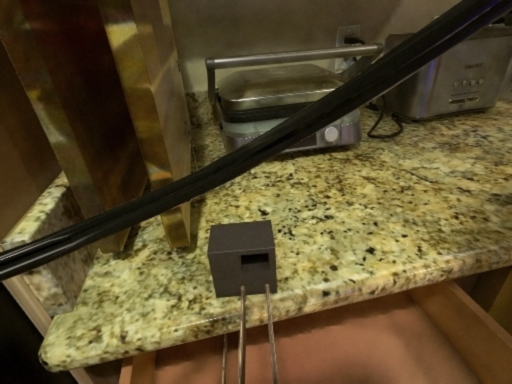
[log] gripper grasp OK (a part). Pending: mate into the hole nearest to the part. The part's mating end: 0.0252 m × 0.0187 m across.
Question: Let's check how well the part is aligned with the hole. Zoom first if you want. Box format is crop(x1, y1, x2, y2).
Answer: crop(140, 184, 340, 384)
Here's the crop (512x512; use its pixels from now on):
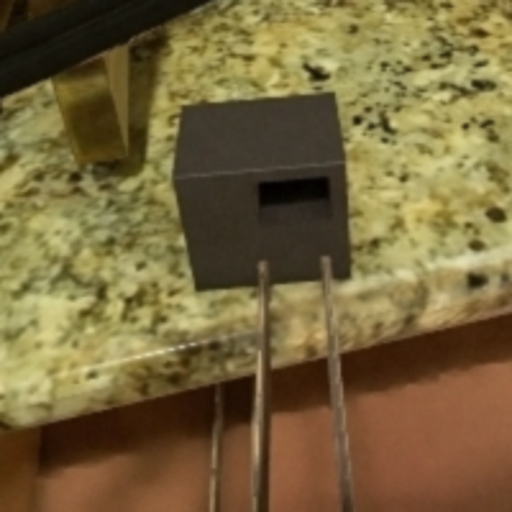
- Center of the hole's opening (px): [293, 201]
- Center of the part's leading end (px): [295, 278]
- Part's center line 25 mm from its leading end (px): [297, 327]
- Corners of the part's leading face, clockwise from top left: [258, 259], [329, 254], [332, 297], [262, 302]
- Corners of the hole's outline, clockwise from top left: [253, 183], [329, 176], [331, 218], [259, 225]
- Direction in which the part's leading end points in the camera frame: [-0.02, -0.29, 0.96]
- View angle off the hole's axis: 44.5 degrees
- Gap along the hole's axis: 31 mm
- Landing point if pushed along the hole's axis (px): [291, 213]
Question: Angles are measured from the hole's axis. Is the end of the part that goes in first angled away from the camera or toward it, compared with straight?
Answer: away
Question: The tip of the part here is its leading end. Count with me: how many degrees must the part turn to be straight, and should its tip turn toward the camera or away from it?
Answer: 13.7 degrees, toward the camera.
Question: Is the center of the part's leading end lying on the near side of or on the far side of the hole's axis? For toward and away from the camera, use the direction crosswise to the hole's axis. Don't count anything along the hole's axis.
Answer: Far side
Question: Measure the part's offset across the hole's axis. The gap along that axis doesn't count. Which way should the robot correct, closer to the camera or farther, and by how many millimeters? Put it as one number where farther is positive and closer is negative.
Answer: -6 mm
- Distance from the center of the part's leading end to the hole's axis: 7 mm
